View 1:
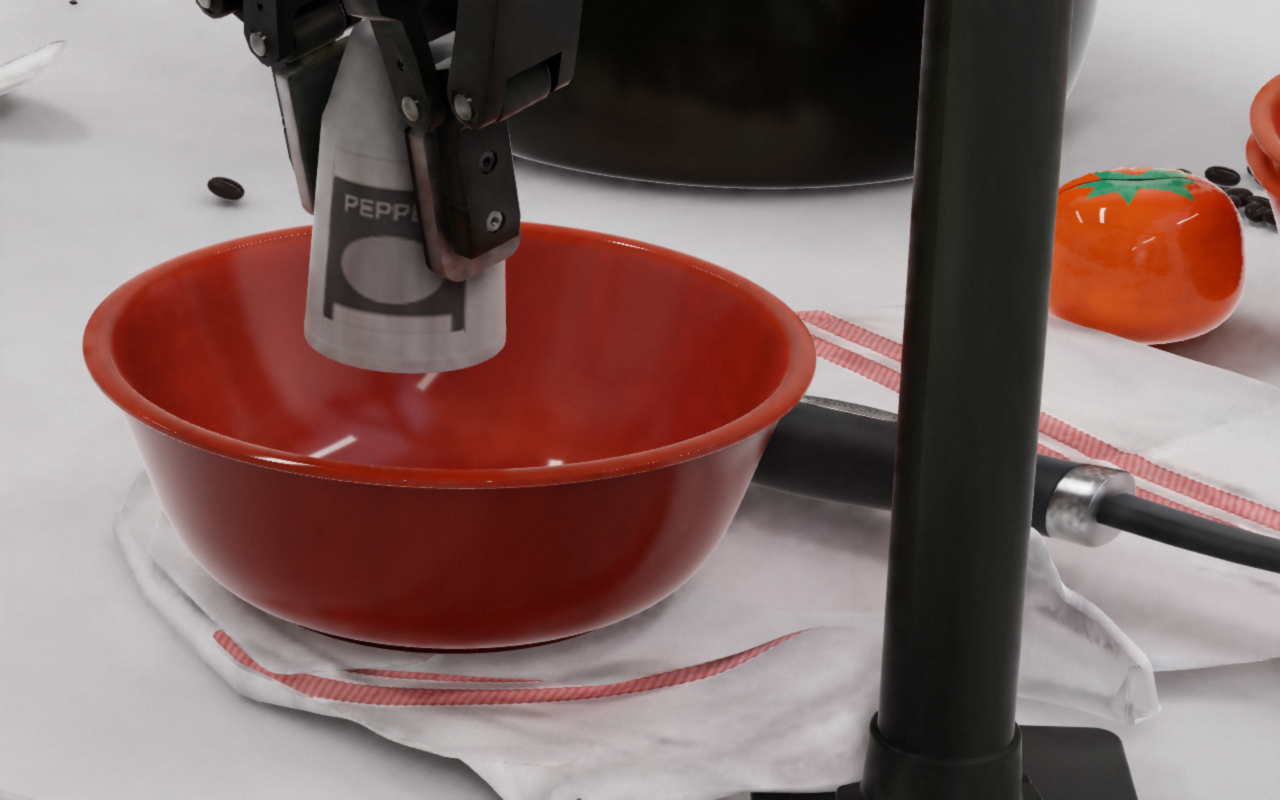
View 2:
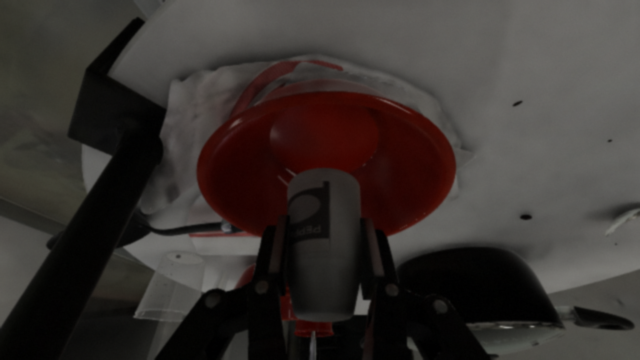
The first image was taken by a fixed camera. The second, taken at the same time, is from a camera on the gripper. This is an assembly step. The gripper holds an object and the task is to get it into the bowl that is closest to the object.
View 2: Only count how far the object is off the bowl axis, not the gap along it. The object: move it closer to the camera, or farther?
Farther
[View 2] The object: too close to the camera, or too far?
Too close
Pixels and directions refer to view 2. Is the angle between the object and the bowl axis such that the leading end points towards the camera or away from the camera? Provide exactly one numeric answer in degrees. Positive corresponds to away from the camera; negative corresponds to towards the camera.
-1
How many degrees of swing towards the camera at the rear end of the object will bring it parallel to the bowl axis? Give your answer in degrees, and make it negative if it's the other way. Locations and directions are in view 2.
1
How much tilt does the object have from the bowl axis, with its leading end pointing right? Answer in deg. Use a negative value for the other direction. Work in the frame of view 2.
1
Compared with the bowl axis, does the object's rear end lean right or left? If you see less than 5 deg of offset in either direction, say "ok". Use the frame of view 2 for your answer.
ok
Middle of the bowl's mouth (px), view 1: (451, 335)
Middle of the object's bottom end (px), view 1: (405, 336)
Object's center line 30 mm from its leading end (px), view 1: (409, 208)
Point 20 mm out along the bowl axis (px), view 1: (453, 251)
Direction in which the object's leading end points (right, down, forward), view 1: [-0.06, 0.92, 0.38]
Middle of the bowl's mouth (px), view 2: (325, 198)
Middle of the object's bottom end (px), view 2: (323, 190)
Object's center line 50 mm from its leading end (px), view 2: (323, 271)
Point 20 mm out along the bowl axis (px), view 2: (326, 225)
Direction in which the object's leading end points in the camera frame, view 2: [0.01, -0.80, 0.60]
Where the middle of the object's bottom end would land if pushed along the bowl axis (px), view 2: (323, 185)
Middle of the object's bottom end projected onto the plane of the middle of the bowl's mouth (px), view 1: (404, 353)
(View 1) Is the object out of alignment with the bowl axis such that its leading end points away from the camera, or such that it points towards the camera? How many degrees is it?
0 deg
